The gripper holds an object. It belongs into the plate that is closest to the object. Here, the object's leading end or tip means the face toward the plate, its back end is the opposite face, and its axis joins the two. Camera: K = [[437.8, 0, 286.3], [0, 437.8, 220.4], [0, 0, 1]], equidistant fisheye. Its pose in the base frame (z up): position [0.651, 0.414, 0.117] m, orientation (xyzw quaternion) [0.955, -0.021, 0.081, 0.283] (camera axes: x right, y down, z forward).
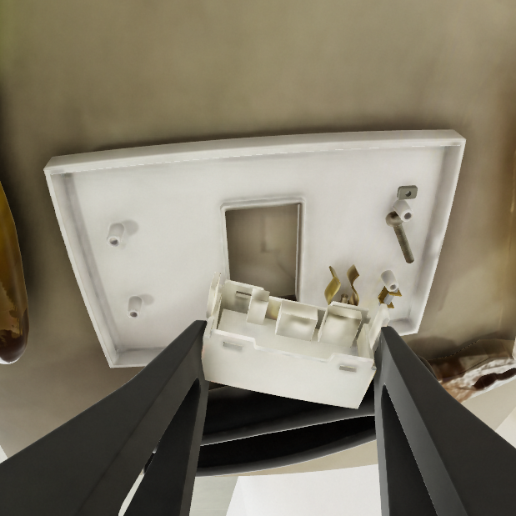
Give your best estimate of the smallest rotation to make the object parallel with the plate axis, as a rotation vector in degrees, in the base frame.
[8, 13, 0]

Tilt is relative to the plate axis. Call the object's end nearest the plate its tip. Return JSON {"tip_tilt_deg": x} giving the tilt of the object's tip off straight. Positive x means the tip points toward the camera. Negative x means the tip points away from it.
{"tip_tilt_deg": -10}

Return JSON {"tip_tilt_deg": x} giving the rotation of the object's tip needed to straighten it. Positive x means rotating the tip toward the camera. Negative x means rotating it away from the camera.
{"tip_tilt_deg": 10}

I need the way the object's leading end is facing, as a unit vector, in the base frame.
[0.22, -0.14, -0.96]

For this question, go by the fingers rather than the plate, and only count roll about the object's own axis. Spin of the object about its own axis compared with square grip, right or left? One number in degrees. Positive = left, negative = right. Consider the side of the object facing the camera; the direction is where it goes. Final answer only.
-12

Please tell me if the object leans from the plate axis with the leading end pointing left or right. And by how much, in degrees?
11° right

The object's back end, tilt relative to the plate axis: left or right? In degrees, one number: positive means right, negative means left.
-11

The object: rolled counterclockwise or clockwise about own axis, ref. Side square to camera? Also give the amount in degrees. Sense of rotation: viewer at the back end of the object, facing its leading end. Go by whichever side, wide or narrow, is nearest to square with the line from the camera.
9° clockwise

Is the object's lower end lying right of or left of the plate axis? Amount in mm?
3.5 mm right

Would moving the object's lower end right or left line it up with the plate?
left
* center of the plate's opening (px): (266, 271)
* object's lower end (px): (290, 321)
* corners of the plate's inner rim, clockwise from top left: (48, 174), (460, 145), (415, 330), (113, 365)
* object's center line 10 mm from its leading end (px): (288, 344)
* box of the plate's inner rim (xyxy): [48, 145, 460, 365]
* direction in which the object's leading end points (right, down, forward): [0.06, -0.42, 0.91]
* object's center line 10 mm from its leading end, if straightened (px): (296, 348)
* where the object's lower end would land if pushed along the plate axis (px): (277, 269)
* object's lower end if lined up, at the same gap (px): (277, 323)
